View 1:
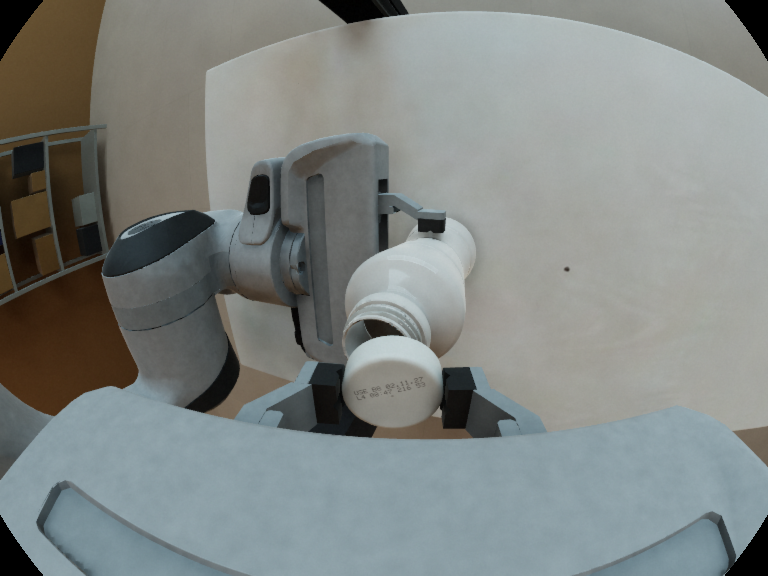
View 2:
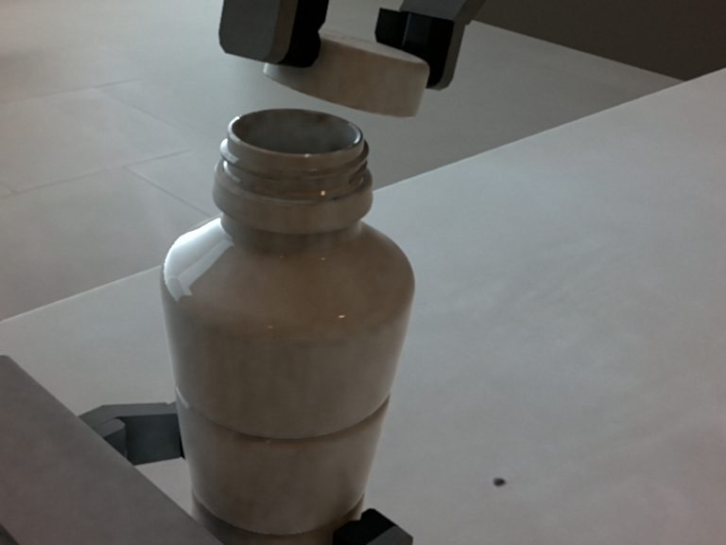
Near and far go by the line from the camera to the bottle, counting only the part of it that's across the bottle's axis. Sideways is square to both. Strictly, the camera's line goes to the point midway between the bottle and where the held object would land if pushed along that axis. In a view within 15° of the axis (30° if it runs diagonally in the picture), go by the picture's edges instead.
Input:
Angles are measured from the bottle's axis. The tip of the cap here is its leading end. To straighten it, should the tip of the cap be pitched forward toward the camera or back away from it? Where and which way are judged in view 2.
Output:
The tip should be pitched back away from the camera.

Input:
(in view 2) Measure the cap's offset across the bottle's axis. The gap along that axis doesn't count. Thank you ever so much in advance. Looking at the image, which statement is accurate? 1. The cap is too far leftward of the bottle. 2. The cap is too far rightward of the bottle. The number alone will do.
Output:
2

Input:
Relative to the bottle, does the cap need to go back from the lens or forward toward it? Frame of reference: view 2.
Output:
Forward toward the lens, 4.2 mm.

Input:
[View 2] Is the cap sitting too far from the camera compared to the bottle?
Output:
Yes

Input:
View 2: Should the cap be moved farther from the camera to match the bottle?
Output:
No

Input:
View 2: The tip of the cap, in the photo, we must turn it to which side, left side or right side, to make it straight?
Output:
right
